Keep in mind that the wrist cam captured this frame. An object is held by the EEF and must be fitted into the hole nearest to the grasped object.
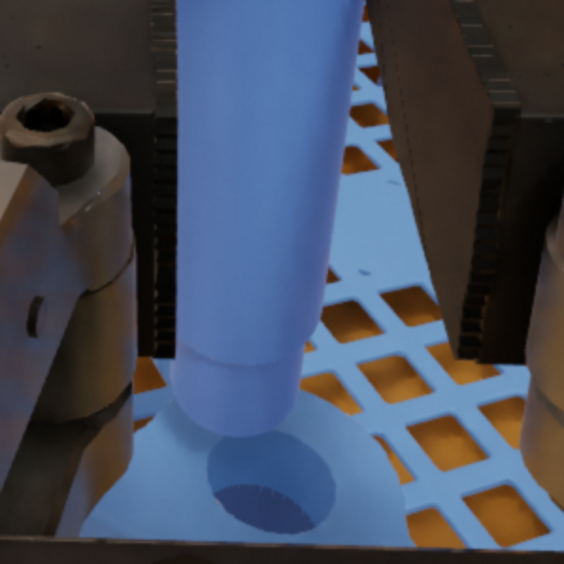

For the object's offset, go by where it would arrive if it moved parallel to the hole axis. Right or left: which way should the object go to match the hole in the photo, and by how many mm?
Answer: Right, 7.8 mm
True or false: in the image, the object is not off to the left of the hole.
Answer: False
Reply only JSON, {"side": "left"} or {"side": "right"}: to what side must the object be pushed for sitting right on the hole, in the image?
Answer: {"side": "right"}
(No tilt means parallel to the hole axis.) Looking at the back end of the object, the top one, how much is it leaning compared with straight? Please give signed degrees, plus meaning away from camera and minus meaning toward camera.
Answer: -14°
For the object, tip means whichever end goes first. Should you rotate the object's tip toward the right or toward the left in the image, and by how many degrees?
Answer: Toward the left, 4°
